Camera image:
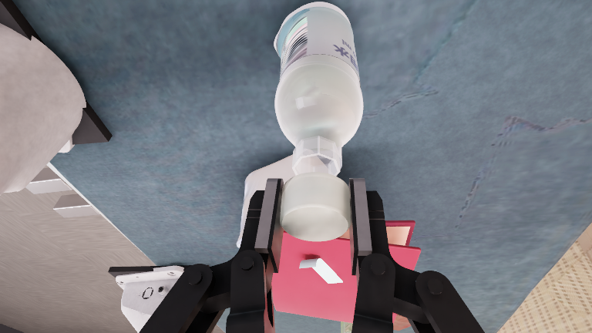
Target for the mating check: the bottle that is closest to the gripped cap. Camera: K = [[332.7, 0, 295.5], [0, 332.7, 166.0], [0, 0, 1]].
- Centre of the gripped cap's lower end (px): (315, 193)
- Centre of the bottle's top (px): (316, 169)
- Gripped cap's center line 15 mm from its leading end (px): (314, 221)
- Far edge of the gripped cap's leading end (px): (315, 212)
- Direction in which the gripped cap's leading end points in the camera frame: [0.06, -0.76, 0.65]
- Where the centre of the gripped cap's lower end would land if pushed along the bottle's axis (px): (316, 154)

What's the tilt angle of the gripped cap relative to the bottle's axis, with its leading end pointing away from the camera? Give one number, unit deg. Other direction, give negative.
-2

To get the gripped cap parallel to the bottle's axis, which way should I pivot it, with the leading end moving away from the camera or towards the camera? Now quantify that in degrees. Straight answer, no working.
Away, 2°

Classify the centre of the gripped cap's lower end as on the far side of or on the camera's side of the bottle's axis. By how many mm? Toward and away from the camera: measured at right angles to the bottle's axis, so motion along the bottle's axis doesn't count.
Camera's side, 12.3 mm

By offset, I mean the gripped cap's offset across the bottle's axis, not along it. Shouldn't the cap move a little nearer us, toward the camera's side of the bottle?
No
